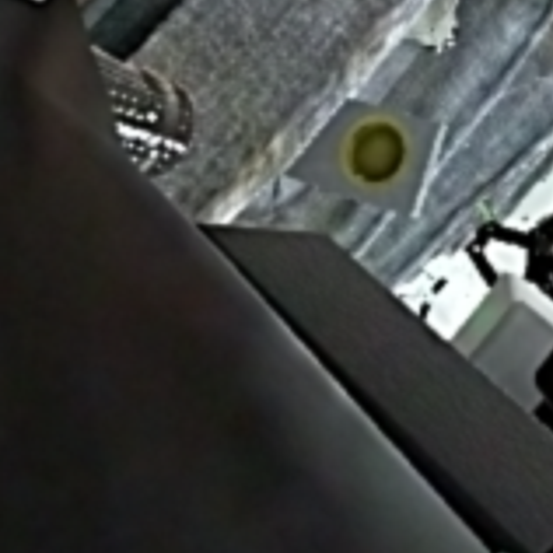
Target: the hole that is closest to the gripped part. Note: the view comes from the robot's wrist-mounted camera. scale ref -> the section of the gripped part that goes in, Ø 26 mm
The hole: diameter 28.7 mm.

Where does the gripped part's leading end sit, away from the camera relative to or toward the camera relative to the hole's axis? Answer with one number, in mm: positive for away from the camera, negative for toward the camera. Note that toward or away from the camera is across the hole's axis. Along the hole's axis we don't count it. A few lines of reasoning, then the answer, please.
Leading end at (164, 132), hole at (375, 152)
Gap along the axis ≈ 199.8 mm
Pushed straight in, it lands at (371, 167)
Its miss has a component of 0.1 px away from the camera
Scale that way ≈ 1.99 px/mm
Offset = 0.1 / 1.99 = 0.1 mm
So: 0.1
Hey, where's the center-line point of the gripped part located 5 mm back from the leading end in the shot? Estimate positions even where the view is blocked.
(149, 127)
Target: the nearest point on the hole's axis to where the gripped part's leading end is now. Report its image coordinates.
(171, 104)
